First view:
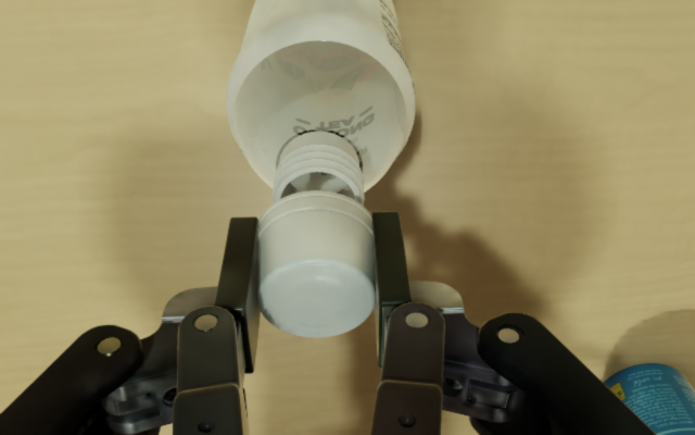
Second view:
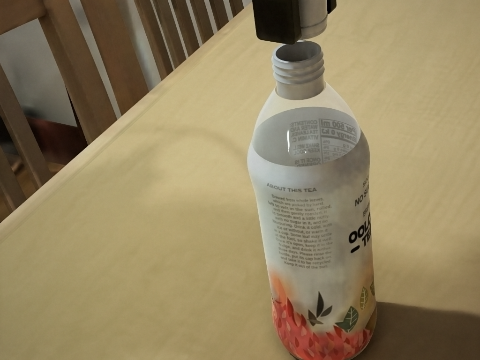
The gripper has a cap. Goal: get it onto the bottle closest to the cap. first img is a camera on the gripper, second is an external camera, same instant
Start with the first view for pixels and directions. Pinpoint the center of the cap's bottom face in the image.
(316,236)
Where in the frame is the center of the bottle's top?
(318,204)
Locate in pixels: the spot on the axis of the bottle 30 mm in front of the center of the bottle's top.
(315,270)
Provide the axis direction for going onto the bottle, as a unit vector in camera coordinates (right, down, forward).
[-0.02, -0.56, 0.83]
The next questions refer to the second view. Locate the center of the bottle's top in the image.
(296,51)
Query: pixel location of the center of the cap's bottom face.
(294,24)
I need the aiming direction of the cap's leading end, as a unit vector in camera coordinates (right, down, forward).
[0.01, 0.77, 0.64]
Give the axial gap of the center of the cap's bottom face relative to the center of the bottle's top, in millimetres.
15.2
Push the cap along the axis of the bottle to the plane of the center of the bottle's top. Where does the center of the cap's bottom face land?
(296,51)
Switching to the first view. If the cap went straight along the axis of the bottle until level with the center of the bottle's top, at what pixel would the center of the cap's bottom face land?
(317,205)
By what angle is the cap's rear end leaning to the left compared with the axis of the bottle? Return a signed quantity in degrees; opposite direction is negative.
-1.0
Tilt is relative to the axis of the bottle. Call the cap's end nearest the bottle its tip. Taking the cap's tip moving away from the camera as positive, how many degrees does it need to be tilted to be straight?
8.4°
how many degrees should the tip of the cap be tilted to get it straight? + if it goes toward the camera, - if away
-8.4°
